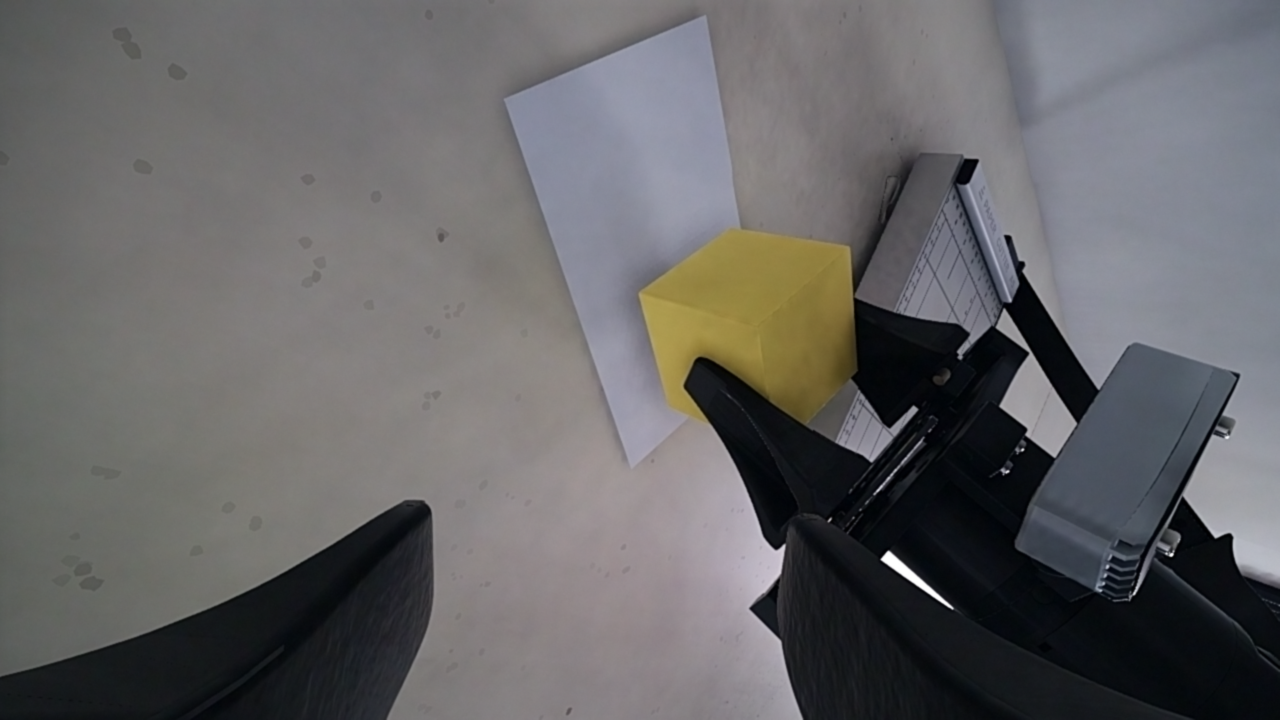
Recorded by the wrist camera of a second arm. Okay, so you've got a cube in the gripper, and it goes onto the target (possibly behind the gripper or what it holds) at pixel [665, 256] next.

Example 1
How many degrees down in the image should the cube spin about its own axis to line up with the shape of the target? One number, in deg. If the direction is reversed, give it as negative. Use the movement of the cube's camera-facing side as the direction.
0
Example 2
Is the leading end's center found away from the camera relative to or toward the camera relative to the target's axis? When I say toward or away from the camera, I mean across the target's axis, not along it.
Away
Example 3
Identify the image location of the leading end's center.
(698, 317)
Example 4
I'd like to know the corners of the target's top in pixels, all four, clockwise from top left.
(503, 99), (705, 11), (763, 351), (630, 469)
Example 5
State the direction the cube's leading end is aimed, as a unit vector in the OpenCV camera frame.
[-0.69, -0.26, 0.67]
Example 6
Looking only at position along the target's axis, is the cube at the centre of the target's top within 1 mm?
No
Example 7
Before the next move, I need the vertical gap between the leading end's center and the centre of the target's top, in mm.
19.0 mm
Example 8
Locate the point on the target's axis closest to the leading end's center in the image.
(697, 263)
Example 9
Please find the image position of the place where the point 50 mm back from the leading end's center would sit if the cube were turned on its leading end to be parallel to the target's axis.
(794, 344)
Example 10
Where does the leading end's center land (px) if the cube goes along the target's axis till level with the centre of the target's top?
(667, 308)
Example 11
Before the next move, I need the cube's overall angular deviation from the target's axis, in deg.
1°
